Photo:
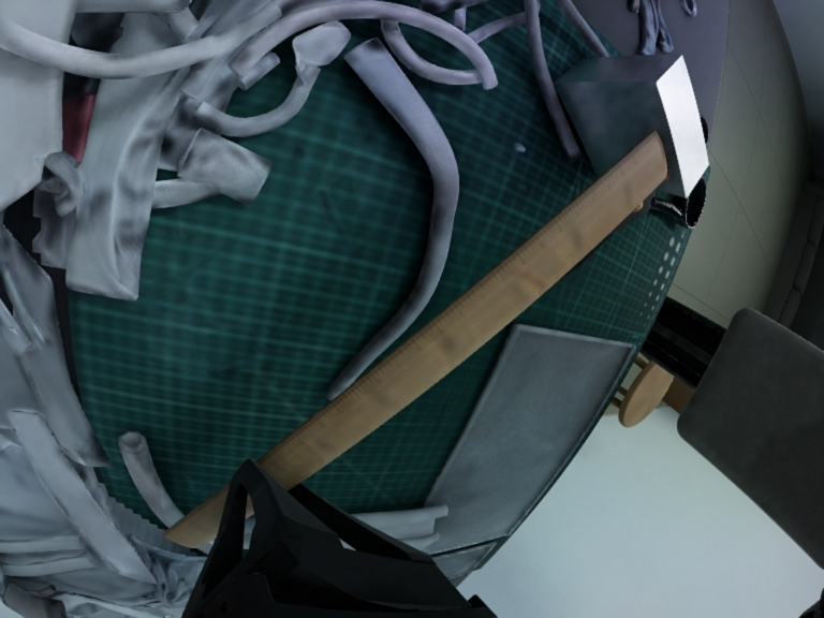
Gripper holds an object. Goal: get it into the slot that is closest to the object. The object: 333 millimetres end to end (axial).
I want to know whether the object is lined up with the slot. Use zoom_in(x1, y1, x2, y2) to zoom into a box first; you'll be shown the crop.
zoom_in(470, 80, 700, 310)
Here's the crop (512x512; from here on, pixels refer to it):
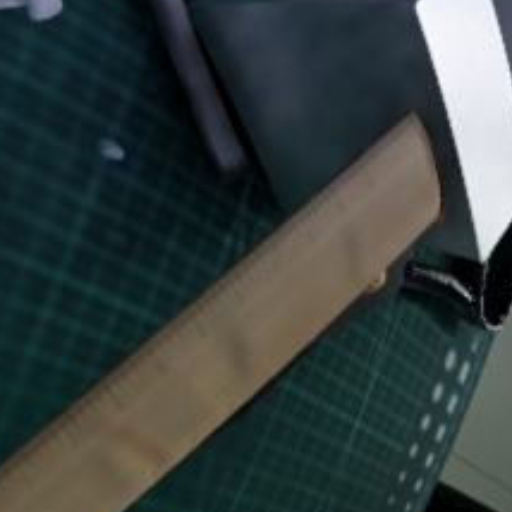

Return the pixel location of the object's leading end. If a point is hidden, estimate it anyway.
x=429, y=165

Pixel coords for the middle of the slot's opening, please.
x=431, y=169

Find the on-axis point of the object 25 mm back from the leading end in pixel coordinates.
x=366, y=226

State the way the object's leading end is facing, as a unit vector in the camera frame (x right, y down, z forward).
[0.77, -0.64, -0.08]

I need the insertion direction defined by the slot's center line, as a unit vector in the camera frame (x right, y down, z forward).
[0.71, -0.70, -0.05]

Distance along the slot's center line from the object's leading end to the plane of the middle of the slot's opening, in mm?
10.1 mm

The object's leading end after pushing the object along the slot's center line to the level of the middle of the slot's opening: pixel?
x=449, y=141

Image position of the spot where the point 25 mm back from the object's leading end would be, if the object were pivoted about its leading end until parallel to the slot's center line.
x=374, y=234

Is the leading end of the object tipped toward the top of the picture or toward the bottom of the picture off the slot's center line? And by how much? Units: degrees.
down, 5°

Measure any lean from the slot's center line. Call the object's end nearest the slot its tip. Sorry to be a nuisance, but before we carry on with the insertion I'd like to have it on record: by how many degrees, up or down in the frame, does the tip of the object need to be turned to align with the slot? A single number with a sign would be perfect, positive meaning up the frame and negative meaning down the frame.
+5°

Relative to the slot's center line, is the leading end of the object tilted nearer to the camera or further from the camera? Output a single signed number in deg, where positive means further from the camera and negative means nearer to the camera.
0

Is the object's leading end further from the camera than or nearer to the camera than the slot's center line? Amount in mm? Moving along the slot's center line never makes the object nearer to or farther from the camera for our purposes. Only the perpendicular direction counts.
nearer, 11.4 mm

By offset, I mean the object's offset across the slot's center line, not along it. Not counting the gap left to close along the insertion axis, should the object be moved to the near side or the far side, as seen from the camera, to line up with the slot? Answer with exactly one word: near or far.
far
